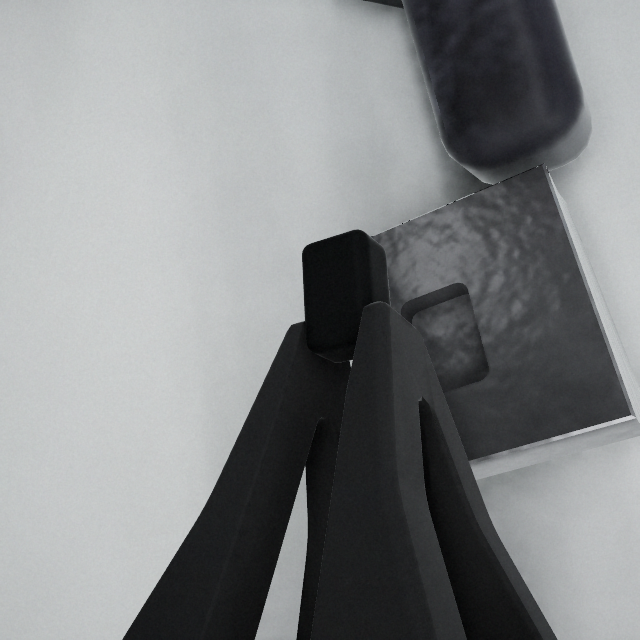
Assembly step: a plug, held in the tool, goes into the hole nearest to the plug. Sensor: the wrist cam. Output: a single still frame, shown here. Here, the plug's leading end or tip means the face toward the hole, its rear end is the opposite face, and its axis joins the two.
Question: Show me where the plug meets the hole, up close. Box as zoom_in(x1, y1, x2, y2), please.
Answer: zoom_in(270, 210, 560, 500)
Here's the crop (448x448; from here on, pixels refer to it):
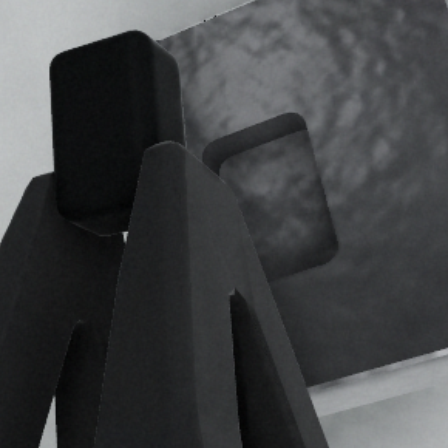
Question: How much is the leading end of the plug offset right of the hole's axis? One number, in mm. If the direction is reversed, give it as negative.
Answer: -3.7
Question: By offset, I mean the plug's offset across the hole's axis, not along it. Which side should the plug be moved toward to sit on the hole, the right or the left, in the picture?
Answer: right
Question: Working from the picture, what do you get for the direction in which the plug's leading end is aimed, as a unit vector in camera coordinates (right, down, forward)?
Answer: [0.51, 0.28, 0.82]
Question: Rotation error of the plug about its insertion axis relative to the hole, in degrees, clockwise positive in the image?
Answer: +8.2
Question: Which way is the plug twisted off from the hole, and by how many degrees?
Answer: Clockwise, 8.2°
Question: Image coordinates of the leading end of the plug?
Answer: (141, 148)
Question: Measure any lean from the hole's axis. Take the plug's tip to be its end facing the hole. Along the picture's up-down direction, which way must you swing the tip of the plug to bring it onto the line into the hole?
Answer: Downward
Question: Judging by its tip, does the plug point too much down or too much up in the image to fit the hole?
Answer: up
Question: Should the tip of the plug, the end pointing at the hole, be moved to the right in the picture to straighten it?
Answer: No
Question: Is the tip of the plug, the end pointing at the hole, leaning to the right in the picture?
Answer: Yes
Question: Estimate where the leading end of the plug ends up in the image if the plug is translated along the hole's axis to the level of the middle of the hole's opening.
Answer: (241, 233)
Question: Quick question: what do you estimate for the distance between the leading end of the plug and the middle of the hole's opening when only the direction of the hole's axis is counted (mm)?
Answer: 29.7
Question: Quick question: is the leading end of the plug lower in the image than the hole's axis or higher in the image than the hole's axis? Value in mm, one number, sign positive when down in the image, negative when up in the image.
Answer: 4.0
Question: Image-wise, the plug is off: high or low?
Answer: Low
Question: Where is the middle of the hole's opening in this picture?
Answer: (266, 199)
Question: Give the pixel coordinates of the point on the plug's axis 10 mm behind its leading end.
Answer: (95, 119)
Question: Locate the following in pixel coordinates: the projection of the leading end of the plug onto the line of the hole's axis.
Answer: (171, 107)
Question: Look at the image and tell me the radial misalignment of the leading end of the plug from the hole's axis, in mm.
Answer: 5.5
